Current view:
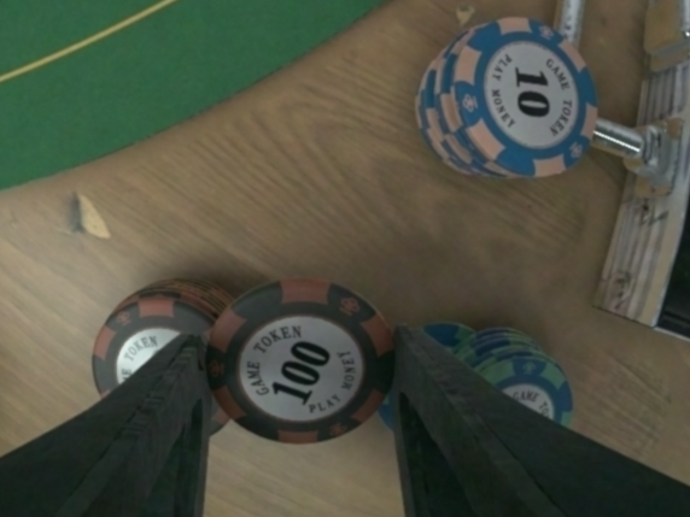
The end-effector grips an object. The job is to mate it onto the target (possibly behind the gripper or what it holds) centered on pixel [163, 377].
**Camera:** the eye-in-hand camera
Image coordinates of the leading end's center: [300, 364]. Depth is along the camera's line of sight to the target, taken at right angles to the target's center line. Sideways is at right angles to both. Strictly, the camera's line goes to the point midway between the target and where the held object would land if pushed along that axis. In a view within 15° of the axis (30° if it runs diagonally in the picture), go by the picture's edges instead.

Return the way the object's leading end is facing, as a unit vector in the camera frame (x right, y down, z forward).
[-0.03, -0.23, 0.97]
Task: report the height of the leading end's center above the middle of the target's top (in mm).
12.1 mm
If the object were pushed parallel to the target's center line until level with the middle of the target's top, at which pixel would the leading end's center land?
[300, 347]
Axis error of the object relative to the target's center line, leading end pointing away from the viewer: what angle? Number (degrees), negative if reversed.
-9
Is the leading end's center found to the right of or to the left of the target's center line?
Right
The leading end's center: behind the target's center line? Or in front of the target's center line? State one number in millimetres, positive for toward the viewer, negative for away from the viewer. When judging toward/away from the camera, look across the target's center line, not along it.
21.5
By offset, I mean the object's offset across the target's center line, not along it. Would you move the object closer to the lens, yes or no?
No
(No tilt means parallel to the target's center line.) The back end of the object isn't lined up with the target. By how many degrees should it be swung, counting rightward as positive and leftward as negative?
-5°
